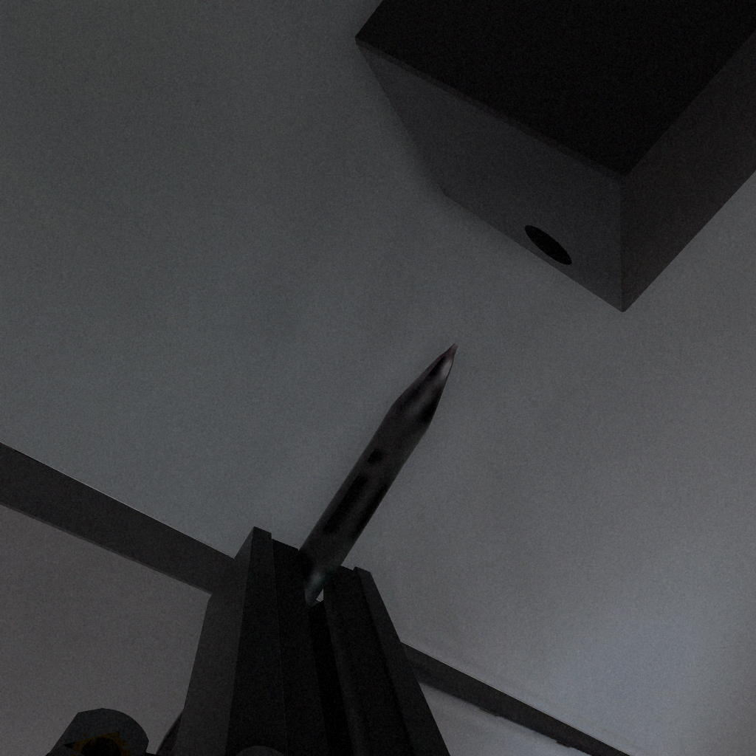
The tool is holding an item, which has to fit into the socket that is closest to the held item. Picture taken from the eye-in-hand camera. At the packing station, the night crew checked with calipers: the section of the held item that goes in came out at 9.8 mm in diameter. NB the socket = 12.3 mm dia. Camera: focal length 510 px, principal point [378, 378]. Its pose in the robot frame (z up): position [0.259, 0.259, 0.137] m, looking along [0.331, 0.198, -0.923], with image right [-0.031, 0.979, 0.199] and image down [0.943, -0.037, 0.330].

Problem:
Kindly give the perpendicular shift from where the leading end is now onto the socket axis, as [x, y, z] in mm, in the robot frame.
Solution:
[-0.4, -0.5, 3.0]

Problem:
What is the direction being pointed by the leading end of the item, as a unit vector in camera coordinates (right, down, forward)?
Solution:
[0.53, -0.84, -0.12]

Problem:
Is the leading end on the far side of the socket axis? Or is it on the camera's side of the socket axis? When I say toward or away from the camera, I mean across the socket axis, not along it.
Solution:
far side

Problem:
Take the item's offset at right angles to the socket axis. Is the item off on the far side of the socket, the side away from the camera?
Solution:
Yes

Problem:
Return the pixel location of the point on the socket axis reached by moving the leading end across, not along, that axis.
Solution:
[458, 346]

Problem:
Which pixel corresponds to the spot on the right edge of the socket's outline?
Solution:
[570, 264]

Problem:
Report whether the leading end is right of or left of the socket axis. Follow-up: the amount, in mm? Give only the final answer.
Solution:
left, 1 mm

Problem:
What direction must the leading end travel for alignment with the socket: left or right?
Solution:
right

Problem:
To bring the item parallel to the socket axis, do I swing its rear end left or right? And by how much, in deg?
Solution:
left, 8.5°

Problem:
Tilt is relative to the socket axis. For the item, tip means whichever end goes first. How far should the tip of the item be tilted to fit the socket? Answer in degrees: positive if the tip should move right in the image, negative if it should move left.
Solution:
+8.5°

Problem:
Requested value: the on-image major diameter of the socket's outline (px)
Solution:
59 px

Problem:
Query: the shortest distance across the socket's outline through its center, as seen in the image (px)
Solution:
16 px

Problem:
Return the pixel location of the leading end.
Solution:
[456, 344]

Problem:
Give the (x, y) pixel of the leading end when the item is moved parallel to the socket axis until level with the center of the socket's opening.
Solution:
[542, 246]

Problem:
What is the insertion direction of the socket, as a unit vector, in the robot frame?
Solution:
[-0.77, 0.64, 0.00]

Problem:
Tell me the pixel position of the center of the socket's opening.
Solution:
[547, 245]

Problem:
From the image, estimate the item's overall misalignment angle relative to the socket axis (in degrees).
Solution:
8.5°
